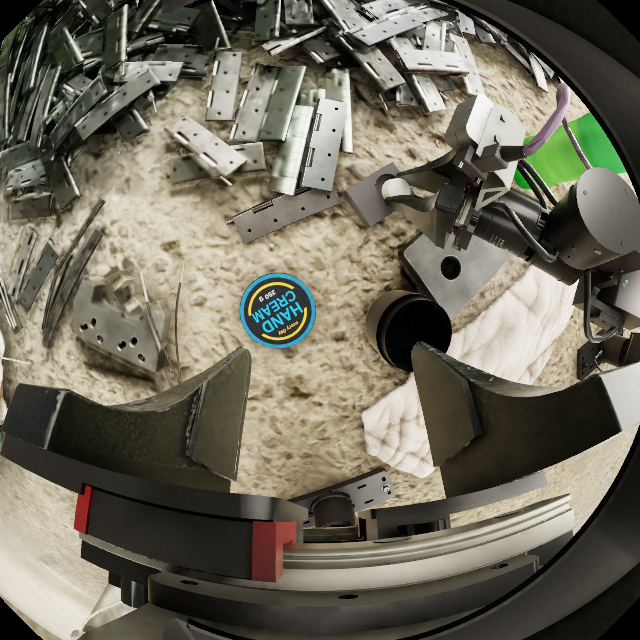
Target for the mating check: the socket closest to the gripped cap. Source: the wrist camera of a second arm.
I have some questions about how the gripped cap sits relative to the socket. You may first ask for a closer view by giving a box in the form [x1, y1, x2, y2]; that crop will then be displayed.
[340, 150, 440, 250]
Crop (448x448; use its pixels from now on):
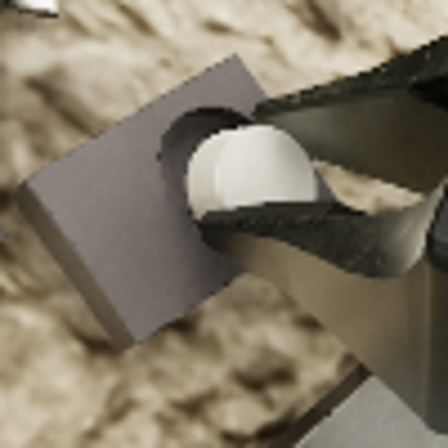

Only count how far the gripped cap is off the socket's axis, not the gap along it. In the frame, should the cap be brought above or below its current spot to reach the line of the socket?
Above

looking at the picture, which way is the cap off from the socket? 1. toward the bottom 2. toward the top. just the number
1

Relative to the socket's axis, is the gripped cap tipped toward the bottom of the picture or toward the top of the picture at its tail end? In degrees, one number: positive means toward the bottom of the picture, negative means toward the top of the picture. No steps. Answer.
+7

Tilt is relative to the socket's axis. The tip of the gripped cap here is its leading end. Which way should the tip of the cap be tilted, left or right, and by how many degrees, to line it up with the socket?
Right, 14 degrees

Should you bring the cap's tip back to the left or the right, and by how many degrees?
The right, 14°

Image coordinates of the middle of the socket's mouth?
(219, 164)

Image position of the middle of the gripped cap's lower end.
(235, 188)

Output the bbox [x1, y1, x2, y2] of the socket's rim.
[158, 106, 278, 224]

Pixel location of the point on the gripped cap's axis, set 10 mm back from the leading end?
(257, 185)

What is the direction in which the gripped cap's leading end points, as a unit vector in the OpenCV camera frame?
[-0.33, -0.30, 0.90]

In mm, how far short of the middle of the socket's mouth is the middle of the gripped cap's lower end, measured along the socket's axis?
Can't tell exactly from this far: about 0 to 23 mm. A closer look would settle it.
